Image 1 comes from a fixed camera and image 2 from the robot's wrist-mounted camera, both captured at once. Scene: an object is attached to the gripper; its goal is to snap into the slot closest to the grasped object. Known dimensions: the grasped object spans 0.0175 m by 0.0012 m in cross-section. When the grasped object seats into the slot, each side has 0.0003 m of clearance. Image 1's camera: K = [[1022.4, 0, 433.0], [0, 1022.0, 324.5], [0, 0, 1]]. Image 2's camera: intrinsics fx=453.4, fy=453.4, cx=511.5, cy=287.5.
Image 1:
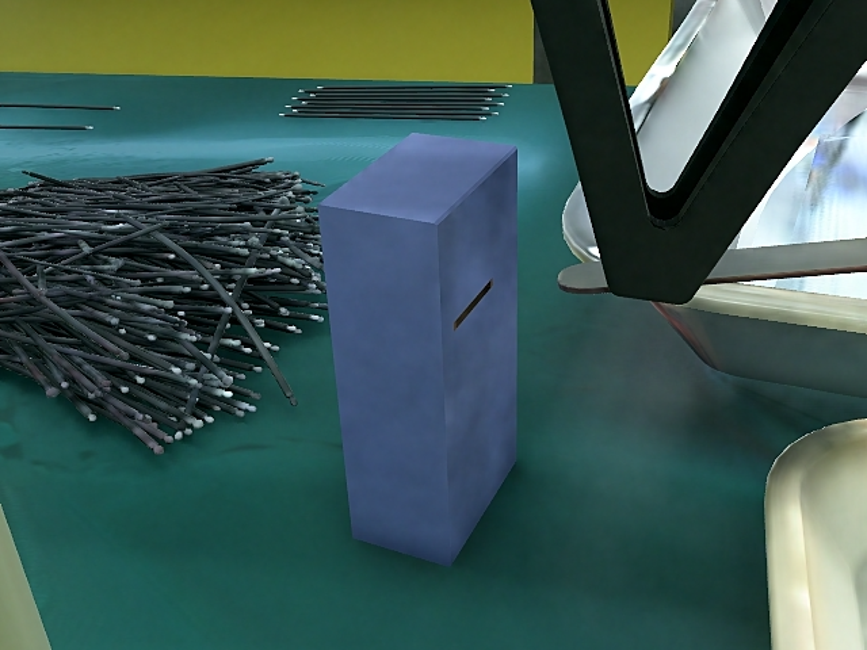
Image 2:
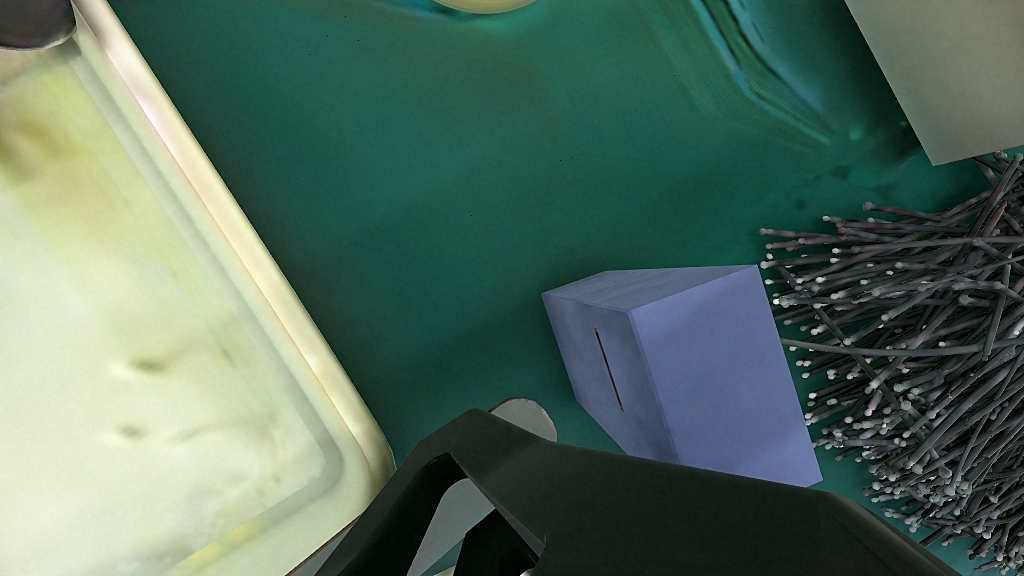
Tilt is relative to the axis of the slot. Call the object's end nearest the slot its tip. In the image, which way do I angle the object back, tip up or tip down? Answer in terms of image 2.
Tip down
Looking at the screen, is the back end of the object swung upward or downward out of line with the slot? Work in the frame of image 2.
downward
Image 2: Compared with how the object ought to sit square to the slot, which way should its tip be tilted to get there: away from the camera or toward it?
Toward it
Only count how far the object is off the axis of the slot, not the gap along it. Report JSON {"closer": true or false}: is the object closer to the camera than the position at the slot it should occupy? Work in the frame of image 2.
{"closer": true}
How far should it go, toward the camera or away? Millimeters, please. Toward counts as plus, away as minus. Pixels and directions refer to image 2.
-7 mm
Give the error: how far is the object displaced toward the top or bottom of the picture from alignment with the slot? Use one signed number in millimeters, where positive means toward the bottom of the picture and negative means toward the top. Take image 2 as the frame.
+4 mm
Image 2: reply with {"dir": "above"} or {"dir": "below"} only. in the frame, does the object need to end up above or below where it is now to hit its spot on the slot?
{"dir": "above"}
